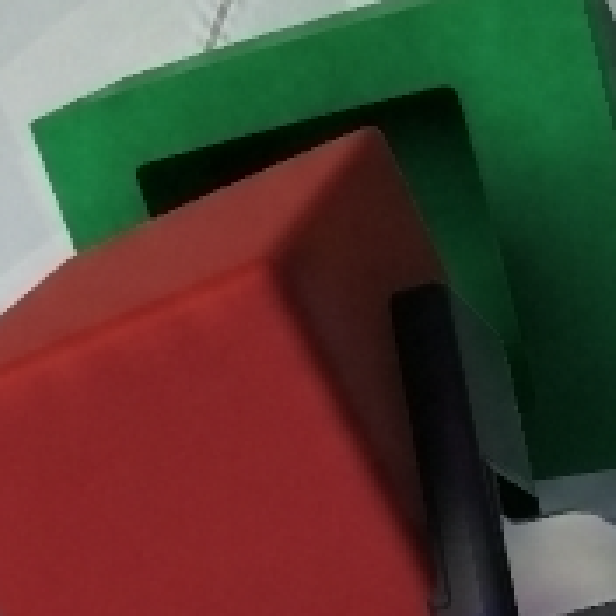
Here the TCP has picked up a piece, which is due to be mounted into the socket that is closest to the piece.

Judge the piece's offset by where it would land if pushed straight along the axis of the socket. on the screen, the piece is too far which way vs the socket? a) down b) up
a

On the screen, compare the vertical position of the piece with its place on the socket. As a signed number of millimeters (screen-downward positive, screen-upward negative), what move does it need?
-2.2 mm

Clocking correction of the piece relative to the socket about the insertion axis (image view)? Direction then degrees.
CW 9 deg

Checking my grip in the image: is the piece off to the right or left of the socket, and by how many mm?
Left, 1.1 mm

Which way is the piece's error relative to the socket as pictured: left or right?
Left
